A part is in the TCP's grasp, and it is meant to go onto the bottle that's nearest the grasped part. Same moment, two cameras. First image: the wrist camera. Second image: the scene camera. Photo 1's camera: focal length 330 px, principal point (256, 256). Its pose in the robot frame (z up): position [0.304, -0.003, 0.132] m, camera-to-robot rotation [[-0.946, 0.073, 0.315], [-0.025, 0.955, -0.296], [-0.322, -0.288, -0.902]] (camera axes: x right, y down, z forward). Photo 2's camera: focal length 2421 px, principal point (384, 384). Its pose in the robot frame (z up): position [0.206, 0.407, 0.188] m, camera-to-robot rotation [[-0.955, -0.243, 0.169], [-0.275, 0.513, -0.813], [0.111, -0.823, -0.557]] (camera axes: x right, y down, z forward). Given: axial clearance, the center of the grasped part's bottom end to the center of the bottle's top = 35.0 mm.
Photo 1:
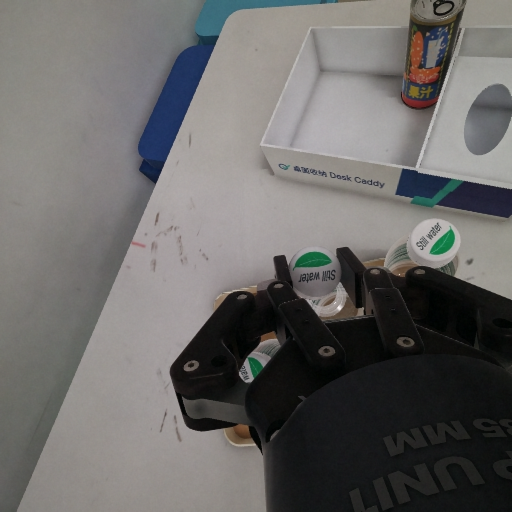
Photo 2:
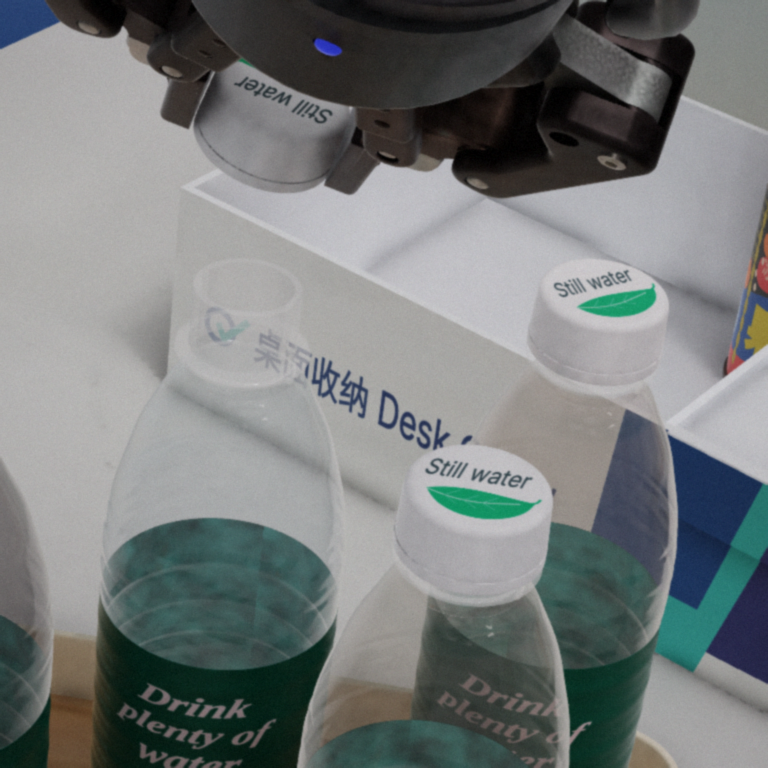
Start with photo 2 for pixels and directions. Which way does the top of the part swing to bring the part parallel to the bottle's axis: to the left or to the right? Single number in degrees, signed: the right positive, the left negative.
-13

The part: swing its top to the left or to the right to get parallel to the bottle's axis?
left

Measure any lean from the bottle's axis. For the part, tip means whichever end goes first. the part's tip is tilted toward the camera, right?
no

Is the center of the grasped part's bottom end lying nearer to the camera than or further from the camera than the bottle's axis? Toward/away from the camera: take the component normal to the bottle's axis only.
further

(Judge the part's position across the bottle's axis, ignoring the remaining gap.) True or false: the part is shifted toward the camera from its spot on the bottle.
False
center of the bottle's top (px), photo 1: (321, 291)
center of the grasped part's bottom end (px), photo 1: (312, 274)
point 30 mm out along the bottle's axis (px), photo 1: (315, 282)
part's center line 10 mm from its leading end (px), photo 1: (314, 272)
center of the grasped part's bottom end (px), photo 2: (262, 144)
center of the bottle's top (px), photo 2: (248, 286)
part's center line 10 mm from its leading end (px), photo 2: (276, 110)
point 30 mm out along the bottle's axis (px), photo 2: (258, 173)
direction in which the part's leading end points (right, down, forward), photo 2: [-0.34, 0.68, 0.65]
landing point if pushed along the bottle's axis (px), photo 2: (250, 276)
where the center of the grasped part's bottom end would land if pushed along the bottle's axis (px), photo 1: (320, 285)

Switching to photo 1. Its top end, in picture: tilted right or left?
right
